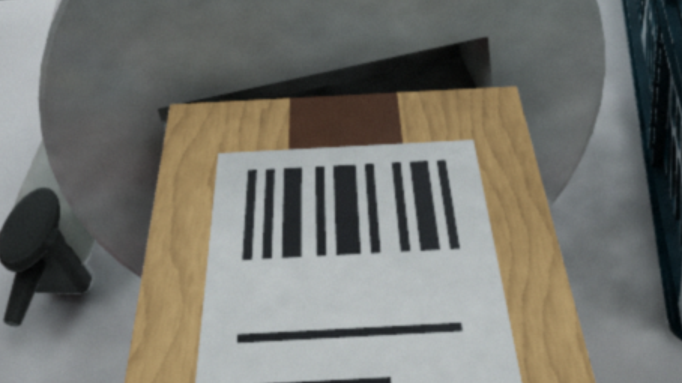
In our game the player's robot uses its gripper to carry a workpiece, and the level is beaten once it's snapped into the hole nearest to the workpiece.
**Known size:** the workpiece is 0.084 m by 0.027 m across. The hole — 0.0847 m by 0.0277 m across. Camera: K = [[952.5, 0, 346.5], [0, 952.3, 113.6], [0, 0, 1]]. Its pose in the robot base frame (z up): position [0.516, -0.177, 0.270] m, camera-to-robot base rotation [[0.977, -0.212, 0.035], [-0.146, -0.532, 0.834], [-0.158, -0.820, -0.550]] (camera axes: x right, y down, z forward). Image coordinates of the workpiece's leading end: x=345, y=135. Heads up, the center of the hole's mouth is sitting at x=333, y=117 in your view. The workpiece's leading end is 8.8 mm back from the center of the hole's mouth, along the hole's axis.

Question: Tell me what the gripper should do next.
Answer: Tilt the workpiece's back end 8° right and 7° to the near side, pivoting on its leading end. Roll it 6° counterclockwise, as seen from its back end. Move the workpiece 1.9 mm left. Then guide it straight in.
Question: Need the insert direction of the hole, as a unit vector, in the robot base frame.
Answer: [0.00, 1.00, 0.00]
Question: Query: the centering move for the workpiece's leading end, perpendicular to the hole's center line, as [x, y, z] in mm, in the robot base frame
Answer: [-1.9, 0.0, 0.4]
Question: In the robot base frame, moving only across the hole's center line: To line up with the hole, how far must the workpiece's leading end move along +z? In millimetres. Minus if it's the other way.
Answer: 0.4
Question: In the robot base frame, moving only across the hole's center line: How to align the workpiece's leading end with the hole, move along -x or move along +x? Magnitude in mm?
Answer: -x, 1.9 mm
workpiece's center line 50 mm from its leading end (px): x=353, y=294
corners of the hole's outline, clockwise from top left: x=157, y=108, x=488, y=36, x=496, y=125, x=185, y=194
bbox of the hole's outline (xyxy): [157, 36, 496, 194]
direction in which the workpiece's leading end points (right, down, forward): [-0.03, -0.65, 0.76]
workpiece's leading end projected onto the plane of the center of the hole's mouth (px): x=340, y=117
